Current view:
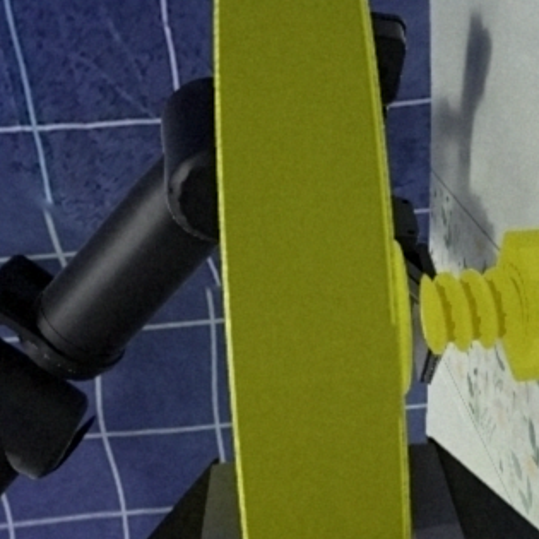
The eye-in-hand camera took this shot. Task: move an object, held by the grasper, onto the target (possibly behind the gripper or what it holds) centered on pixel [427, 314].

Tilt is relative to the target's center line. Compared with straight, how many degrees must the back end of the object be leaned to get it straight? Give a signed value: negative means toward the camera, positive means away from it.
-2°
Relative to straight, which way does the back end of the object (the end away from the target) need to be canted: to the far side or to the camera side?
Camera side
